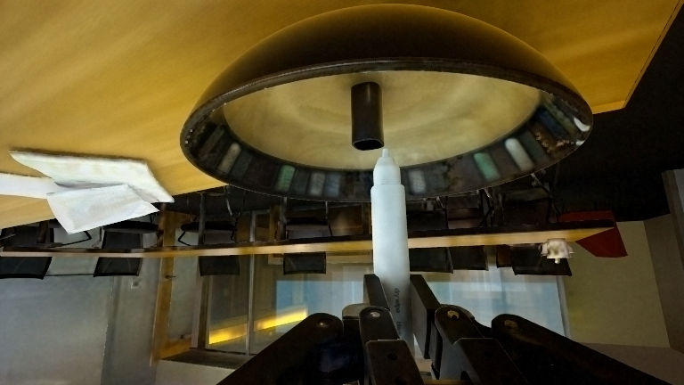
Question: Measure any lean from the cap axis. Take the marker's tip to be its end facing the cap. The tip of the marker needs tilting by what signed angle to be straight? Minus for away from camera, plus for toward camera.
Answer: +7°

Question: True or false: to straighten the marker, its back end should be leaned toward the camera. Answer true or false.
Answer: false

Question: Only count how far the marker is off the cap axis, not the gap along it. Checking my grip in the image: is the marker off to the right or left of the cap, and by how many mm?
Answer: Right, 9.8 mm

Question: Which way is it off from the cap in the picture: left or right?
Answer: Right

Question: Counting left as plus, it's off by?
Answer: -9.8 mm
